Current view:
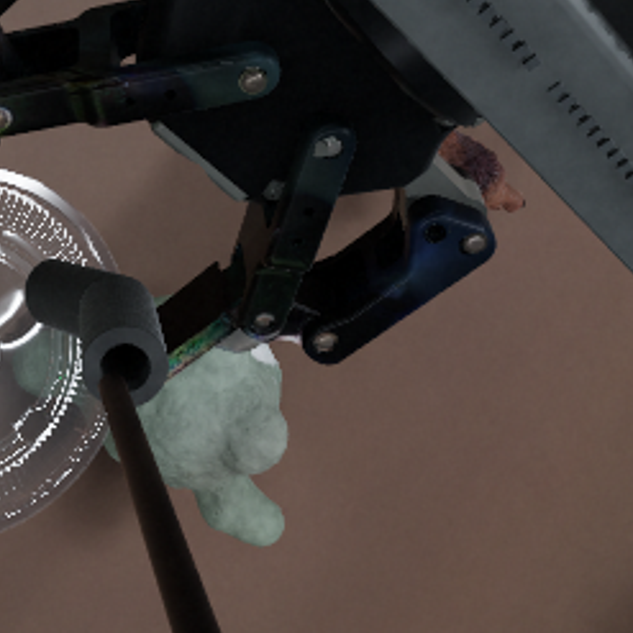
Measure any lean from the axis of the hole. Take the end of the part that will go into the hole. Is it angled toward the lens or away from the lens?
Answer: Away from the lens

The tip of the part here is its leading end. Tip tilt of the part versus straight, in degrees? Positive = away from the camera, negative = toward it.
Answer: +4°

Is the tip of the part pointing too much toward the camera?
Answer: No

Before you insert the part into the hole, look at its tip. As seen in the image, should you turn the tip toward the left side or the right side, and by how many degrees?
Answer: The right side, 3 degrees

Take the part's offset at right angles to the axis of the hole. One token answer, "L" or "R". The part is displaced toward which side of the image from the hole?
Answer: L

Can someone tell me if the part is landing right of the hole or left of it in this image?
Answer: It's landing left of it.

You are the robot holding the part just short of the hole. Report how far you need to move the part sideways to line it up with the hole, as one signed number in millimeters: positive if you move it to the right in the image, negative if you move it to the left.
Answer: +3.2 mm
